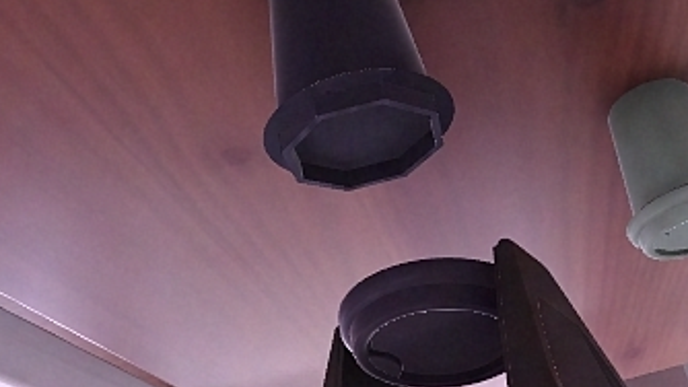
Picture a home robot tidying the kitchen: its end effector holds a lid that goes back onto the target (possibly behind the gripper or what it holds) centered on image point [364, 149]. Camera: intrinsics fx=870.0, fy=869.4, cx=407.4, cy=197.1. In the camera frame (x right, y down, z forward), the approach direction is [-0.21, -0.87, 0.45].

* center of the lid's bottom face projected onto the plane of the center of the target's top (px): (404, 173)
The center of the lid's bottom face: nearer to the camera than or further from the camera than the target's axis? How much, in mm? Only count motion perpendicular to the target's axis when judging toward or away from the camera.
12.4 mm further
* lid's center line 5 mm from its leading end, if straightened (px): (445, 340)
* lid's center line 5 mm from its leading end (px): (440, 338)
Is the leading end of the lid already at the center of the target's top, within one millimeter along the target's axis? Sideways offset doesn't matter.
no
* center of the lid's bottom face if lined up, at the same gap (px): (398, 298)
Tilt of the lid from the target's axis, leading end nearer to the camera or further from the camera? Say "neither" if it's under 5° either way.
further
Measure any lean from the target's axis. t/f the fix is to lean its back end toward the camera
false
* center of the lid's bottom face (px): (439, 314)
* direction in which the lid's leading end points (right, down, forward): [-0.04, -0.78, 0.62]
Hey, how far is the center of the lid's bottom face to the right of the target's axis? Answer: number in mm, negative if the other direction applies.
+6.2
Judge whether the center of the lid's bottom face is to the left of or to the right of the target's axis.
right
